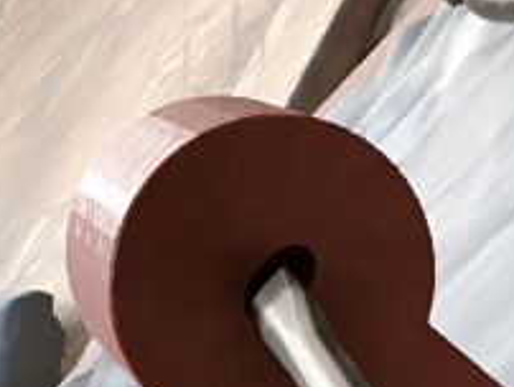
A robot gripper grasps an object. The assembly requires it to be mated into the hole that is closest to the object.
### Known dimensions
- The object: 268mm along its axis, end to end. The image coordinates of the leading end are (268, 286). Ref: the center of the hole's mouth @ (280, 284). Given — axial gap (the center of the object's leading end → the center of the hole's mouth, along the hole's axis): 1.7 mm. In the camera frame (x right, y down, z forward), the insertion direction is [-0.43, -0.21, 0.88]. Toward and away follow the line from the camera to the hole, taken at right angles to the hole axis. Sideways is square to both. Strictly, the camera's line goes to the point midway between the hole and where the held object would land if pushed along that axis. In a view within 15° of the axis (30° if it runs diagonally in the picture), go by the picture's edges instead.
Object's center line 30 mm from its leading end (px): (316, 360)
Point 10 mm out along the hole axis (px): (300, 296)
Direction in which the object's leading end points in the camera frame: [-0.35, -0.36, 0.86]
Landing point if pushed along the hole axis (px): (265, 284)
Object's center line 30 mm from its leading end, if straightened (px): (334, 326)
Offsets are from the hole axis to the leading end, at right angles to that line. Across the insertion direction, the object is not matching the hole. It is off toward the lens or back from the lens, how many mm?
Toward the lens, 2.0 mm.
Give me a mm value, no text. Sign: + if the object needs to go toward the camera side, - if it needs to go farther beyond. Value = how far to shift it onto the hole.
-2.0
